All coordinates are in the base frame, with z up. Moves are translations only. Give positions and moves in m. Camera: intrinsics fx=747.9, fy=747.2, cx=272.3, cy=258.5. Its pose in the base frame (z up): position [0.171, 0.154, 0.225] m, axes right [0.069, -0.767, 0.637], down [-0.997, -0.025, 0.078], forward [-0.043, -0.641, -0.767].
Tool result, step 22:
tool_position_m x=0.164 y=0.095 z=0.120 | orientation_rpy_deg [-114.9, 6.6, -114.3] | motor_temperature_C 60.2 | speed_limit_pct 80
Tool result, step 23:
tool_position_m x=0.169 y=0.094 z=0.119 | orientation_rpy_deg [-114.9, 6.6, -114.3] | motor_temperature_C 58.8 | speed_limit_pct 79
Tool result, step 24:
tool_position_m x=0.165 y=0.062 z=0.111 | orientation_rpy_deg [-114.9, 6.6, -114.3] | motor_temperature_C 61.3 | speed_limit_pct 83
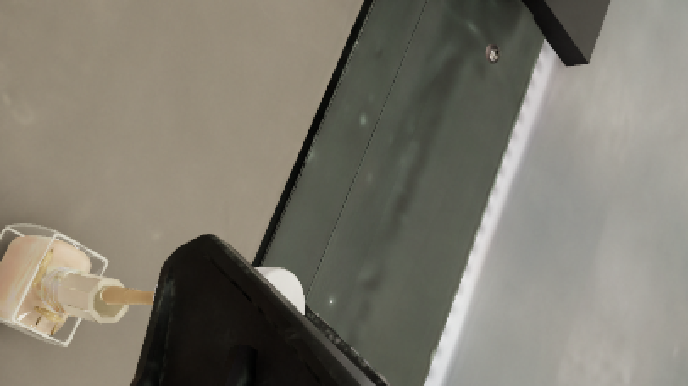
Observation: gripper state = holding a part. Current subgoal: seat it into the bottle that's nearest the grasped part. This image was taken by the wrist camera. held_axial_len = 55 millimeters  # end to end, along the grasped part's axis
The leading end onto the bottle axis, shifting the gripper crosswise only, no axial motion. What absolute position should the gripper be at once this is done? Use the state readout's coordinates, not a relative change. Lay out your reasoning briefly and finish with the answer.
Now at x=0.165 y=0.062 z=0.111
Move by x=-0.002 y=-0.003 z=0.000
x: 0.165 - 0.002 = 0.163
y: 0.062 - 0.003 = 0.059
z: 0.111 + 0.000 = 0.111
Final answer: x=0.163 y=0.059 z=0.111
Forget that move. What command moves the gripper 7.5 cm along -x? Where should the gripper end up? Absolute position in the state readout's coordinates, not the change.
x=0.090 y=0.062 z=0.111
